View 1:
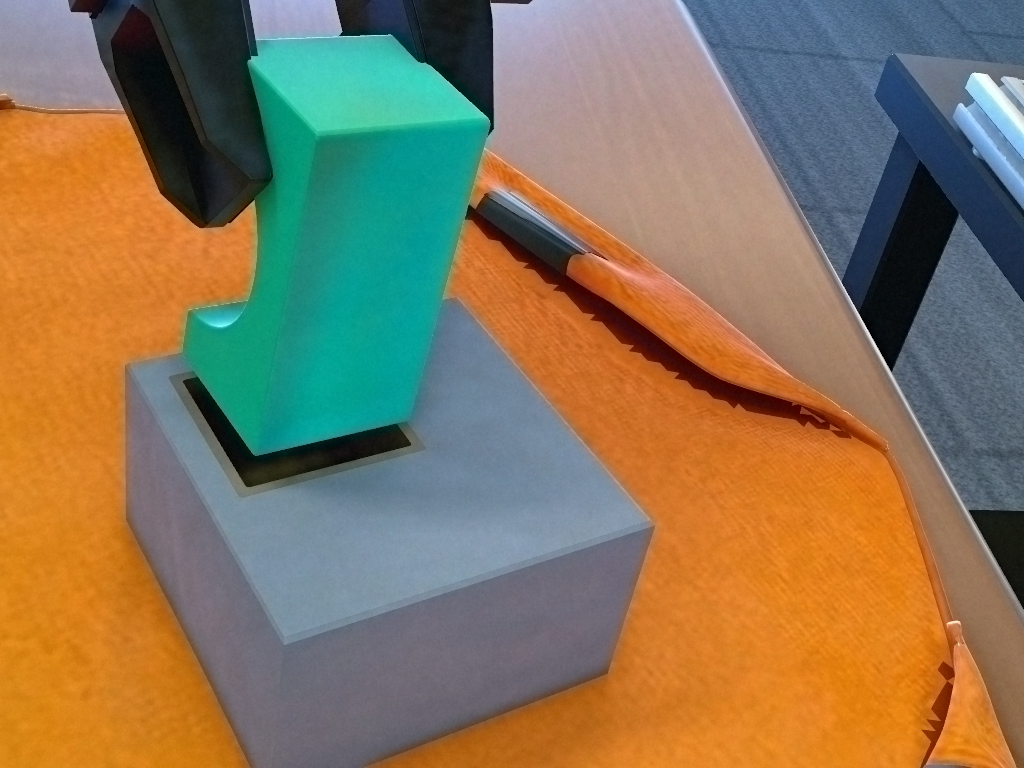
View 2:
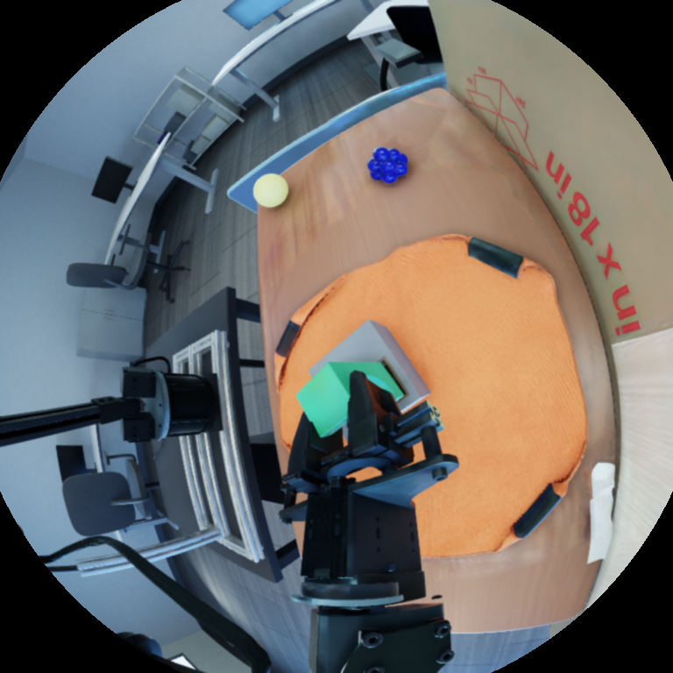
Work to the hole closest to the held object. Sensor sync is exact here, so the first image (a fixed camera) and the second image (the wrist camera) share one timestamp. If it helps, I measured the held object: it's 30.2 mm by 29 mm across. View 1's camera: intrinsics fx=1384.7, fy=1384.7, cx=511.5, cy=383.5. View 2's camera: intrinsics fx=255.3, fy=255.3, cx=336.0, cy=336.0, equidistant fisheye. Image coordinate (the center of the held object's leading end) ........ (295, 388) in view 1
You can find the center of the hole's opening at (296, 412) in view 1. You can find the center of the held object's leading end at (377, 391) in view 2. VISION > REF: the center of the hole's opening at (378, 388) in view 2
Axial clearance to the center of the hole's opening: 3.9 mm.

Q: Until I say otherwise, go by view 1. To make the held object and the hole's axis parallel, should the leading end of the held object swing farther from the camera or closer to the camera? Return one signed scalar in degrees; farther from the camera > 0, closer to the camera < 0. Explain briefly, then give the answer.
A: If it were straight, the held object would be seen about 51° from end-on
It's seen about 52° from end-on
Its back end leans 52 - 51 = 1° farther from the camera, so its leading end points closer to the camera
Answer: 1
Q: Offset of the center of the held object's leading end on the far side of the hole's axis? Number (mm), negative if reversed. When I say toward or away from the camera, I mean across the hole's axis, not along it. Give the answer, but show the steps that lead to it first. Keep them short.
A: View 1: leading end at (295, 388), hole at (296, 412)
View 2: leading end at (377, 391), hole at (378, 388)
Let g be the gap along the axis, d the offset away from view 1's camera, and s the offset to the right in view 1
s ≈ -0.6 mm
In view 1 it looks 4.2 mm out along the axis: 0.76 g + 0.64 d = 4.2
In view 2 it looks 1.9 mm across the axis (down is positive): 1.0 d - 0.04 s = 1.9
Solving: g = 3.9 mm, d = 1.9 mm
Answer: 1.9
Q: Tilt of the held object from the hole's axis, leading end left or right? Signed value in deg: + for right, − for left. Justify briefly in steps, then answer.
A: Leading end at (295, 388)
50 mm back along its center line: (347, 137)
If it were straight, that would be at (318, 136)
The difference has a component of 29.0 px right
At about 6.57 px/mm, that's 29.0 / 6.57 = 4.4 mm
Its back end leans asin(4.4 / 50) = 5° that way, so its leading end points left
Answer: -5
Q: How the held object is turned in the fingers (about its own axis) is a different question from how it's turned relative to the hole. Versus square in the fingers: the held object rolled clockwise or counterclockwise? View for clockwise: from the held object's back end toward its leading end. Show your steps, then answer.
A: Across its leading end, its midline runs from (216, 404) to (368, 373)
Square in the fingers, that would run from (212, 399) to (372, 378)
So it's rolled about 6° counterclockwise
Answer: counterclockwise
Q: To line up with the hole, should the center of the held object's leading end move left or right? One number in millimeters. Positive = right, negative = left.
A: 0.6
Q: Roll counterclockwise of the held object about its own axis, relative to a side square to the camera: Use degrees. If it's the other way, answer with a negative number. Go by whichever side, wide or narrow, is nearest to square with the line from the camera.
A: 35
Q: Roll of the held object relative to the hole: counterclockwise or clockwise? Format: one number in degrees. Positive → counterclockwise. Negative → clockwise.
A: 4
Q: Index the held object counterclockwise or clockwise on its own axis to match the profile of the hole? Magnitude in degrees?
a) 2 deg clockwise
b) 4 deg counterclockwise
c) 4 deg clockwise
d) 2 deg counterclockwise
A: c
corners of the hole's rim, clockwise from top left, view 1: (181, 380), (339, 346), (412, 445), (246, 488)
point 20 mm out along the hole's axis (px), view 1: (305, 321)
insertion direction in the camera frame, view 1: [-0.17, 0.77, 0.61]
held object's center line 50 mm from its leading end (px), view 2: (334, 399)
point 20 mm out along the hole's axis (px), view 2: (366, 390)
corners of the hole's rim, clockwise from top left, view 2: (352, 383), (383, 359), (406, 393), (372, 416)
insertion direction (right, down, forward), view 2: [0.52, 0.12, 0.84]
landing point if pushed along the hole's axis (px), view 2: (379, 390)
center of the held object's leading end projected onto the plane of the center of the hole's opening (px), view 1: (293, 405)
